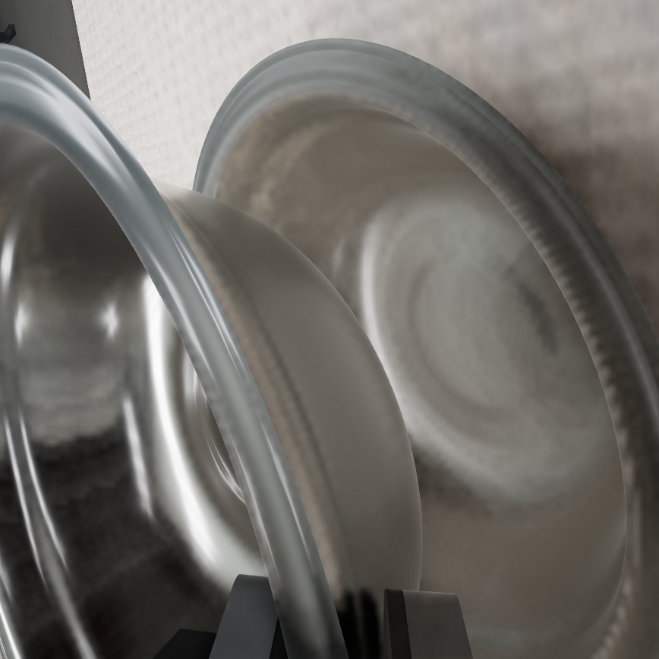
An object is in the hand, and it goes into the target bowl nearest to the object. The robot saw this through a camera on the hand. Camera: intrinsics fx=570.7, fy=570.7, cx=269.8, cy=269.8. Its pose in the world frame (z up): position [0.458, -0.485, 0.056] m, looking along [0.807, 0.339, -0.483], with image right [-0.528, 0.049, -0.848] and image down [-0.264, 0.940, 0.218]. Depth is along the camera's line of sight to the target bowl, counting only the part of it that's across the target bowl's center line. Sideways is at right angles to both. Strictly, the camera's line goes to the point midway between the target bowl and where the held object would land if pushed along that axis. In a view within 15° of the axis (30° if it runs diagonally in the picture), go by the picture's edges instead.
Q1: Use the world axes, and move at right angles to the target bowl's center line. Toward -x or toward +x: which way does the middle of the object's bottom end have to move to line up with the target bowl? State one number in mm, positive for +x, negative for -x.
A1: -4.1

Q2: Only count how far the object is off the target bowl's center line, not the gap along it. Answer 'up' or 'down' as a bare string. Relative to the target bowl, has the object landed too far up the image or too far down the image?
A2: down

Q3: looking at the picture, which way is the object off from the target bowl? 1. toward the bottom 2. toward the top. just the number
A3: 1

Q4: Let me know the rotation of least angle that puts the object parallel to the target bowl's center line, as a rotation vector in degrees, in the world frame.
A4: [-6, 9, 0]

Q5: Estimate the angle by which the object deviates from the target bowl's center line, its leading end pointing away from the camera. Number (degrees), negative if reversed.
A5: 11

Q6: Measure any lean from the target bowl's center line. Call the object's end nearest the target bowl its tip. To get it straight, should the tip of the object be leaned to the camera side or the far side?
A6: Lean it 11° to the camera side.

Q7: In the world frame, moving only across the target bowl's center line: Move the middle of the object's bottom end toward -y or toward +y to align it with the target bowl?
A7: -y

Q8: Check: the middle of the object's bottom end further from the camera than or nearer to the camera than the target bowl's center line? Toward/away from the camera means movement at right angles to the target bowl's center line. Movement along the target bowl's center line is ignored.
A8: Further

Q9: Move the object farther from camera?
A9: No
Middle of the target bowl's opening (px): (327,391)
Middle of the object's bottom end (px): (260,422)
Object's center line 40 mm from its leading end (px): (64,506)
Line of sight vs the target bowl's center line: 59°
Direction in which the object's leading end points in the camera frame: [0.75, -0.15, 0.64]
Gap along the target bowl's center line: 13.7 mm
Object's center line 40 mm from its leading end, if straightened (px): (55,506)
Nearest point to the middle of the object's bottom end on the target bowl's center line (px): (270,413)
